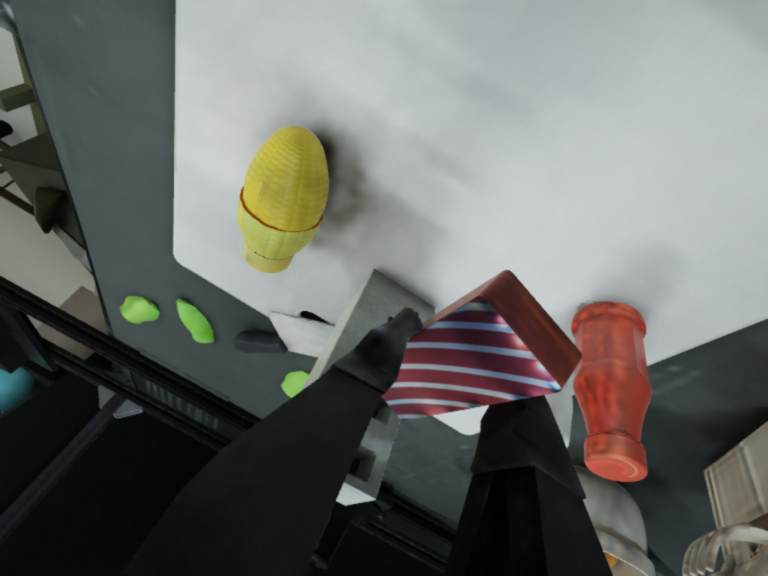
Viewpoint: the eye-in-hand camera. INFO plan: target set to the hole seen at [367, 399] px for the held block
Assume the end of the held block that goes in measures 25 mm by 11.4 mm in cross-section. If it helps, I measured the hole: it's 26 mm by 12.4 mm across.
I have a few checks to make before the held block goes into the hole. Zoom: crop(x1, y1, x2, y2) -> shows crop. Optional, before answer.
crop(230, 130, 650, 550)
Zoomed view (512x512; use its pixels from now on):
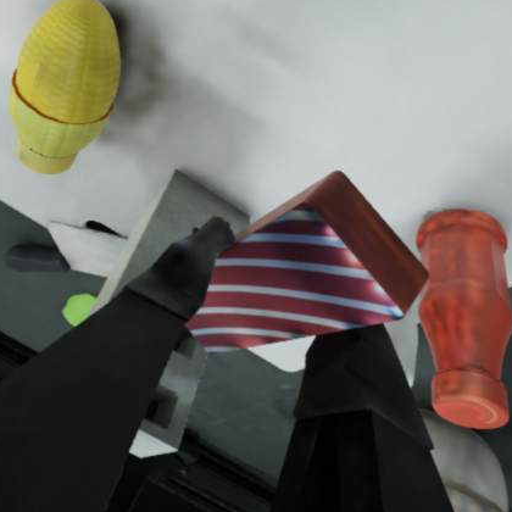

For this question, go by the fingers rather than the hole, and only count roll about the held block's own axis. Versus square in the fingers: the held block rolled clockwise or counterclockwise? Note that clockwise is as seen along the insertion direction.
Clockwise

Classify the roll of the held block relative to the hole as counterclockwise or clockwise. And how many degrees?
Clockwise, 22°

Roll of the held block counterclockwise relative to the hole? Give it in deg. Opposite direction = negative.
-22

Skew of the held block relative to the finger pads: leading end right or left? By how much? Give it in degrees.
Left, 6°

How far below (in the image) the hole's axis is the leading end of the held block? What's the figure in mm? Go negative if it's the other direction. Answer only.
6

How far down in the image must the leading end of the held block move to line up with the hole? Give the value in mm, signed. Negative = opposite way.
-6

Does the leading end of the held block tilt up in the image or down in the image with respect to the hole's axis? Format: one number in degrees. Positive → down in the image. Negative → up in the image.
-9

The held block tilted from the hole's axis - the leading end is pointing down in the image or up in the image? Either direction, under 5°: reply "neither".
Up

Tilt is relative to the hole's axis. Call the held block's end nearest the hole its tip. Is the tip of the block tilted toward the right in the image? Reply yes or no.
yes

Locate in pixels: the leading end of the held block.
(195,311)

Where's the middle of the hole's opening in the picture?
(167,328)

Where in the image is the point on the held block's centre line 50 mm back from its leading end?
(286,274)

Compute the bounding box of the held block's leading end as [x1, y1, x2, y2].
[156, 268, 232, 356]

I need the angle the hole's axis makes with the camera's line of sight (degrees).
30°

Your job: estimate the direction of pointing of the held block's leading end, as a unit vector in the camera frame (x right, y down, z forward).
[-0.38, 0.38, 0.85]

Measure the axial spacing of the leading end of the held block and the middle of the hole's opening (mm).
36 mm

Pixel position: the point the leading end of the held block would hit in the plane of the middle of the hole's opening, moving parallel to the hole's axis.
(148,341)
